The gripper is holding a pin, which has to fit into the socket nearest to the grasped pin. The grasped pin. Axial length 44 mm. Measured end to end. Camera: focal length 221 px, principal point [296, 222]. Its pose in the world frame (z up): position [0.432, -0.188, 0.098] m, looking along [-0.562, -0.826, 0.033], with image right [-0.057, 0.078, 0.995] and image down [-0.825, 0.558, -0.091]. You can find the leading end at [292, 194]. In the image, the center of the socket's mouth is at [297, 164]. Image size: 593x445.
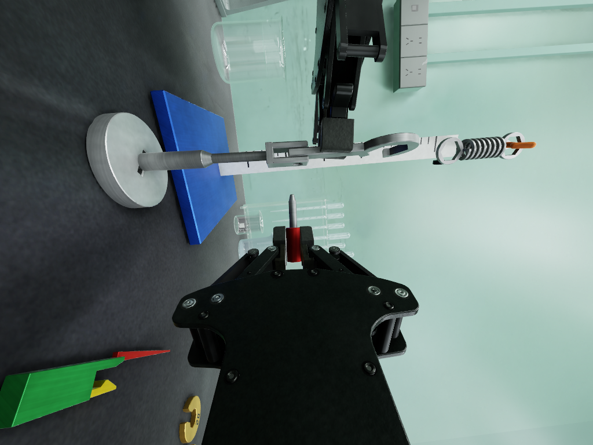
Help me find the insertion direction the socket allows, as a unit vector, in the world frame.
[0.83, -0.55, 0.03]

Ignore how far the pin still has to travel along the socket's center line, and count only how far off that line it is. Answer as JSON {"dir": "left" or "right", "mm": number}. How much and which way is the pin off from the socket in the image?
{"dir": "left", "mm": 5}

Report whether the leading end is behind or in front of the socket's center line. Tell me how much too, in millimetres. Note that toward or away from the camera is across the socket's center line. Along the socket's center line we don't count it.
Unclear from this view: somewhere between 5 mm in front and 6 mm behind. I'd look again from closer, or from another side.

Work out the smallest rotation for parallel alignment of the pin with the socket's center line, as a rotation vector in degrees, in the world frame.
[1, 1, 1]

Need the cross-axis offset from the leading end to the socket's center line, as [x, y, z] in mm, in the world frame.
[2.3, 3.7, 4.5]

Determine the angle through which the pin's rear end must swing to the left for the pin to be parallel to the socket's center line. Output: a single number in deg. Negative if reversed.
-1

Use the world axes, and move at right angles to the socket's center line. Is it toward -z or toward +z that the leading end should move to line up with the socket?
+z
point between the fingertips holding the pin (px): [292, 237]
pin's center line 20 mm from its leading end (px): [293, 224]
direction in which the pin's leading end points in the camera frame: [-0.04, -1.00, 0.00]
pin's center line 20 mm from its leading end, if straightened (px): [293, 224]
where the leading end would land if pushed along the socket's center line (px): [290, 166]
